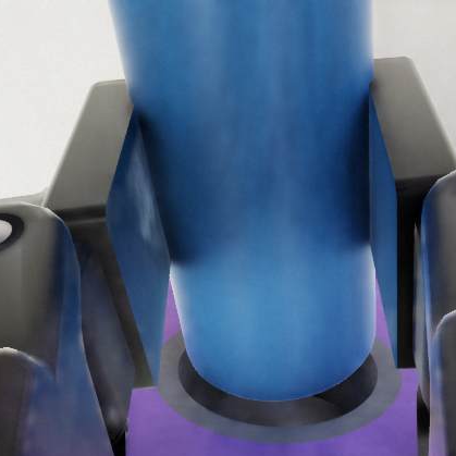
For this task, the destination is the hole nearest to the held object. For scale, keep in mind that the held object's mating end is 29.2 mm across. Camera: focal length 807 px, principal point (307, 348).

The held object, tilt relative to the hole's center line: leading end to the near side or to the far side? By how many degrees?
Far side, 12°

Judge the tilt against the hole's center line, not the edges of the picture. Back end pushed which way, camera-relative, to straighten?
Away from the camera.

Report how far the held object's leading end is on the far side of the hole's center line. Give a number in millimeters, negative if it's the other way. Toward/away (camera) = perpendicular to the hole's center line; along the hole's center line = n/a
0

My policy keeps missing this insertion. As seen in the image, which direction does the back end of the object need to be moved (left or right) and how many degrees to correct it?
Right, 7 degrees

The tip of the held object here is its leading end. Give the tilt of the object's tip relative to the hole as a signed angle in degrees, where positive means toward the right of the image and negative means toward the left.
+7°
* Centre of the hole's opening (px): (278, 366)
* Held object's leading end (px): (281, 335)
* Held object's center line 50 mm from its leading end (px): (242, 4)
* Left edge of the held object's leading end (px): (187, 339)
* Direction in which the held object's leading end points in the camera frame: [0.06, 0.73, 0.68]
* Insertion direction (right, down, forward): [-0.05, 0.85, 0.52]
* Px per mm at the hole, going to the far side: 3.4
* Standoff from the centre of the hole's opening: 6 mm
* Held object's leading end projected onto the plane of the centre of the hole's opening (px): (279, 367)
